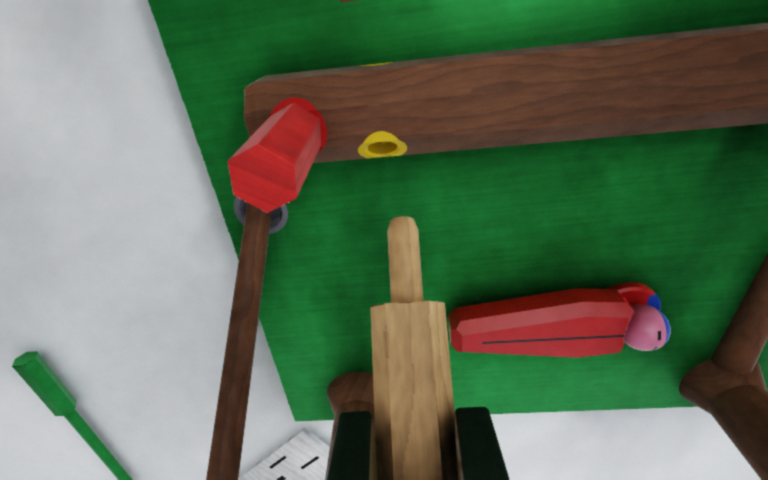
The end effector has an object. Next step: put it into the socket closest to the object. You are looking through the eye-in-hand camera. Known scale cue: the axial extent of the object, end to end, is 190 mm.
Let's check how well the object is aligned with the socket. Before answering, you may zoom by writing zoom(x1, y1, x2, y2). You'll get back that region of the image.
zoom(220, 70, 520, 370)
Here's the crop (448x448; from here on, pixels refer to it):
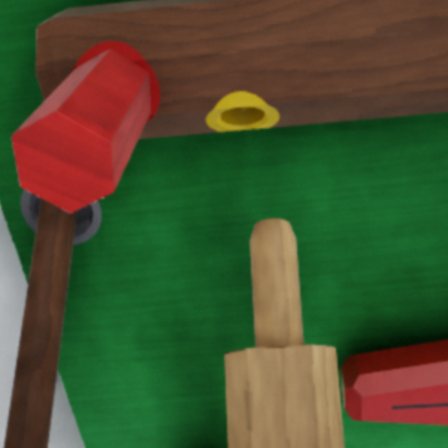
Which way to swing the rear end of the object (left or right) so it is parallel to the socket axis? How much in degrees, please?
0 degrees
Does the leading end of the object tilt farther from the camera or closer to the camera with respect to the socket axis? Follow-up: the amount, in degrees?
farther, 4 degrees
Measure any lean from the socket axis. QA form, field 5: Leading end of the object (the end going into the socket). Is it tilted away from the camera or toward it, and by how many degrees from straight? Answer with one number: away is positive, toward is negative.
4°
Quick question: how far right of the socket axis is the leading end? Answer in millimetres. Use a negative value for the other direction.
4.2
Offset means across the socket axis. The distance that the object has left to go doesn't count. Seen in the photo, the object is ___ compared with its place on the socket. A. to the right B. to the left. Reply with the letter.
A
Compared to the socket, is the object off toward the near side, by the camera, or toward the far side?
Toward the near side, 4.3 mm.
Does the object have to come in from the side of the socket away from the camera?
No
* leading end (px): [271, 223]
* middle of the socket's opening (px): [242, 118]
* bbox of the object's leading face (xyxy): [251, 216, 291, 229]
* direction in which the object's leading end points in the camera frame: [-0.05, -0.96, 0.27]
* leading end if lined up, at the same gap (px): [248, 230]
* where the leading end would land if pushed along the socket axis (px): [264, 107]
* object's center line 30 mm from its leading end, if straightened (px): [282, 400]
